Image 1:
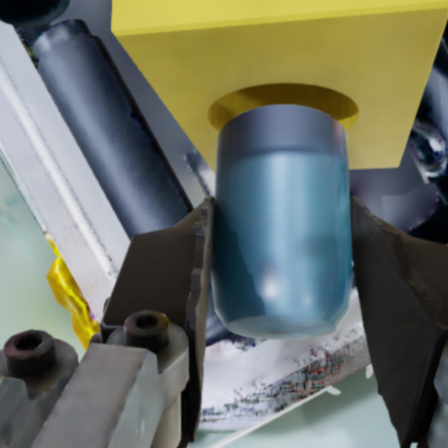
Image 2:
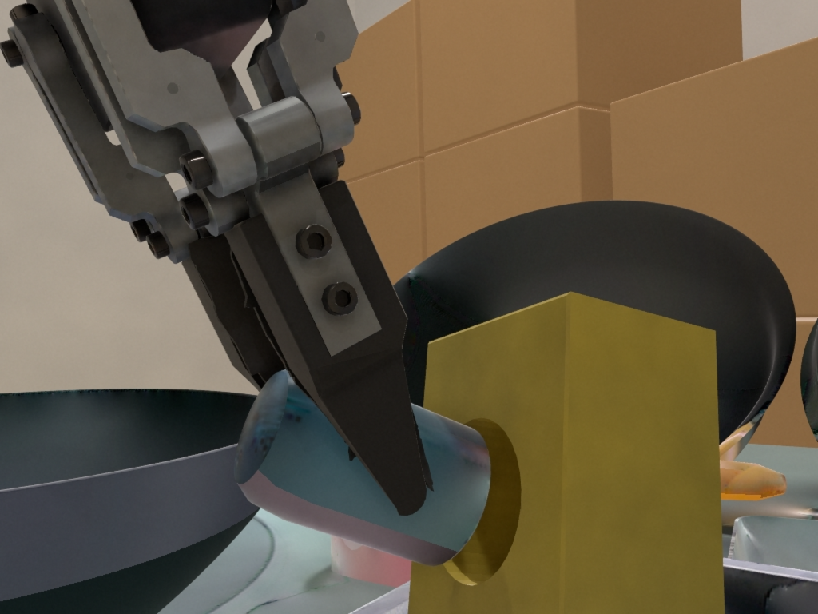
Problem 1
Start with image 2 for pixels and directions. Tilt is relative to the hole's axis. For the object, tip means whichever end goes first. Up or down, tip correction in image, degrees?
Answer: Up 11.2°
